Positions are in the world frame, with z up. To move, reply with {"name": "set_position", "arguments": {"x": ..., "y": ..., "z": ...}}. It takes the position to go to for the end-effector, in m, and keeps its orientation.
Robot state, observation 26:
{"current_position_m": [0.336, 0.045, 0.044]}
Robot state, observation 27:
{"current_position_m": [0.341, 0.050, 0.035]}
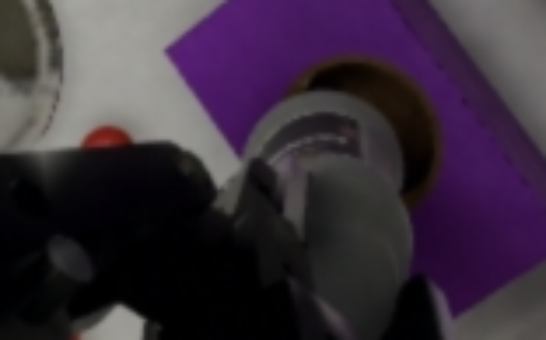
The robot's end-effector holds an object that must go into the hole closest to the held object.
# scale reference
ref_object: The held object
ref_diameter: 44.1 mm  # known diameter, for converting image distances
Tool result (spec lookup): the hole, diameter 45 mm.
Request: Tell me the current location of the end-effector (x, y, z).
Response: [0.341, 0.050, 0.035]
